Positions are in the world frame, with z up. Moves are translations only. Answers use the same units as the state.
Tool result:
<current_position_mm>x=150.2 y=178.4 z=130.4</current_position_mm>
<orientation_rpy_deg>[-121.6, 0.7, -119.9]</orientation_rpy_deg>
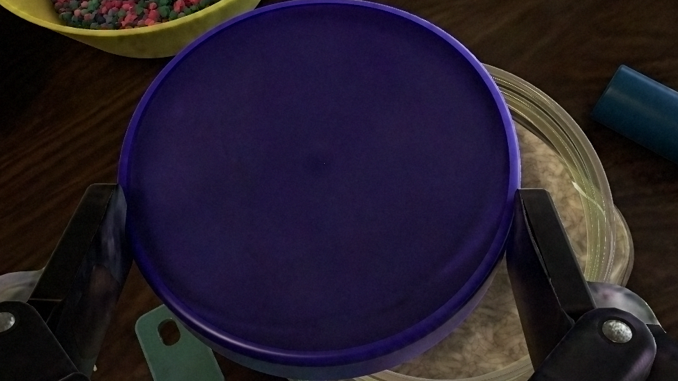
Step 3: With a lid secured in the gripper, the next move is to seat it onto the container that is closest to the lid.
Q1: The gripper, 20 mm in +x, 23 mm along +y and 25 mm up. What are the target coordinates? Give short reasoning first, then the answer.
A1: Now at x=150.2 y=178.4 z=130.4
Move by x=20.0 y=23.0 z=25.0
x: 150.2 + 20.0 = 170.2
y: 178.4 + 23.0 = 201.4
z: 130.4 + 25.0 = 155.4
Final answer: x=170.2 y=201.4 z=155.4
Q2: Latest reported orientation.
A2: [-121.6, 0.7, -119.9]
